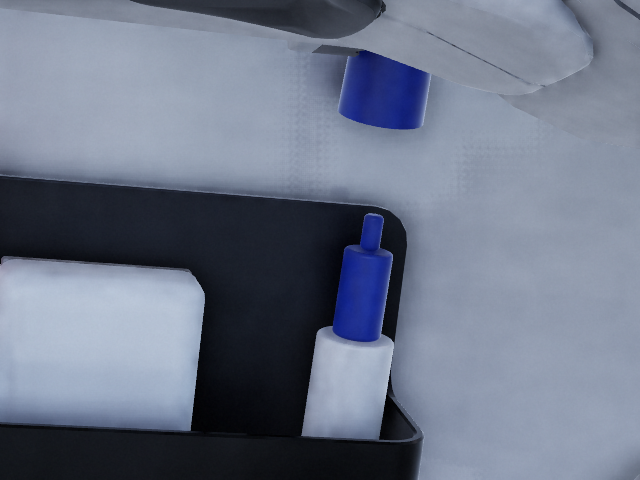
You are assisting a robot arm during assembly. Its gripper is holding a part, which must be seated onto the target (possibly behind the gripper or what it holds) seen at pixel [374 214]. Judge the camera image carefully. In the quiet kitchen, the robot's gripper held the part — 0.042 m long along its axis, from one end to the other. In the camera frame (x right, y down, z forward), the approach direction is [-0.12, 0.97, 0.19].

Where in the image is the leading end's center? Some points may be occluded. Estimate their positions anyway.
(380, 116)
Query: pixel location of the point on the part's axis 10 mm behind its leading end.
(388, 72)
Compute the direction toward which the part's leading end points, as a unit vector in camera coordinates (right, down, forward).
[-0.16, 0.93, 0.32]
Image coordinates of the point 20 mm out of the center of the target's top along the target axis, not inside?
(386, 125)
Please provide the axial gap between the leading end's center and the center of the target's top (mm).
21.8 mm
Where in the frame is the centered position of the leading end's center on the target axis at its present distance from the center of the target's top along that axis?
(387, 117)
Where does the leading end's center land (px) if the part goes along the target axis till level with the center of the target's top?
(367, 214)
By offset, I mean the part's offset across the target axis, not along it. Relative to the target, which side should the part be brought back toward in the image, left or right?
Right
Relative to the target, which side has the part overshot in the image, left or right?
Left
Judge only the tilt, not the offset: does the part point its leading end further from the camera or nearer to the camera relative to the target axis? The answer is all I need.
further
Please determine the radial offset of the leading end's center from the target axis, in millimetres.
1.7 mm
